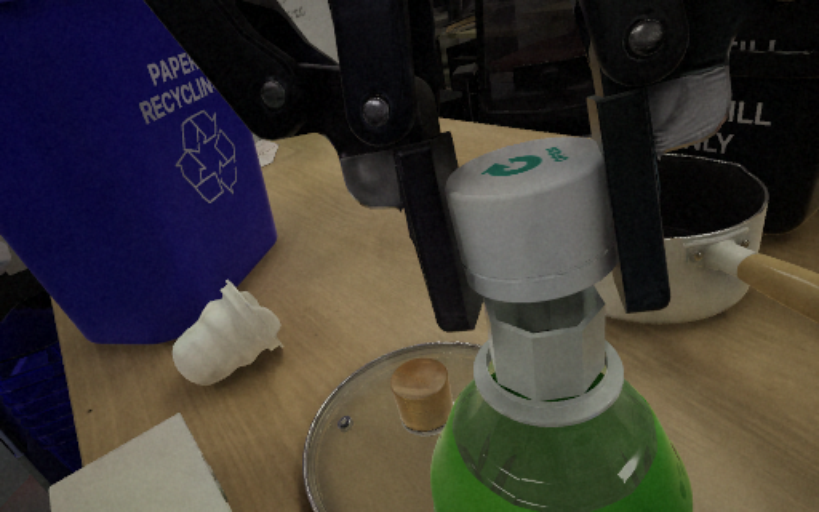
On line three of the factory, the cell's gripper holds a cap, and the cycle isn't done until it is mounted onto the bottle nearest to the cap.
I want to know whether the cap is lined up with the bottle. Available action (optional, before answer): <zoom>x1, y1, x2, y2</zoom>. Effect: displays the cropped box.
<zoom>370, 90, 670, 390</zoom>
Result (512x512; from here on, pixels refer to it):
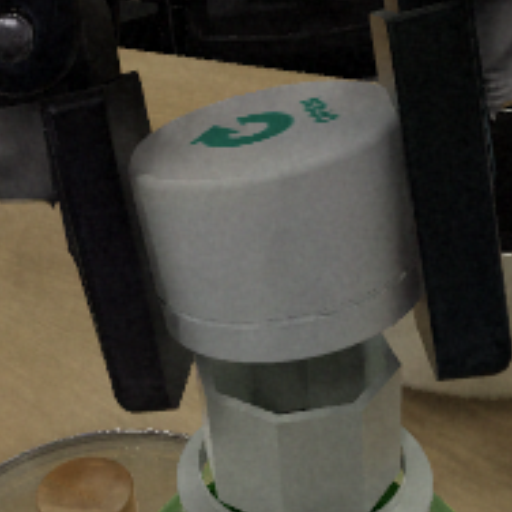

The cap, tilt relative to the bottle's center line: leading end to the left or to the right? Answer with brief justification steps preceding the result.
Leading end at (289, 293)
20 mm back along its center line: (258, 131)
If it were straight, that would be at (279, 132)
The difference has a component of 21.7 px to the left
At about 9.73 px/mm, that's 21.7 / 9.73 = 2.2 mm
Its upper end leans asin(2.2 / 20) = 6° that way, so its leading end points to the right
Answer: Right

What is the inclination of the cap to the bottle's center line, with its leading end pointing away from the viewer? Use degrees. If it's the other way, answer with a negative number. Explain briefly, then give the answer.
If it were straight, the cap would be seen about 58° from end-on
It's seen about 62° from end-on
Its upper end leans 62 - 58 = 4° away from the viewer, so its leading end points toward the viewer
Answer: -4

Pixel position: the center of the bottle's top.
(291, 356)

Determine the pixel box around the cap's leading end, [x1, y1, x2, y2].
[164, 236, 426, 364]

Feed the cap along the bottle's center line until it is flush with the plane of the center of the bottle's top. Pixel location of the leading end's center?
(292, 355)
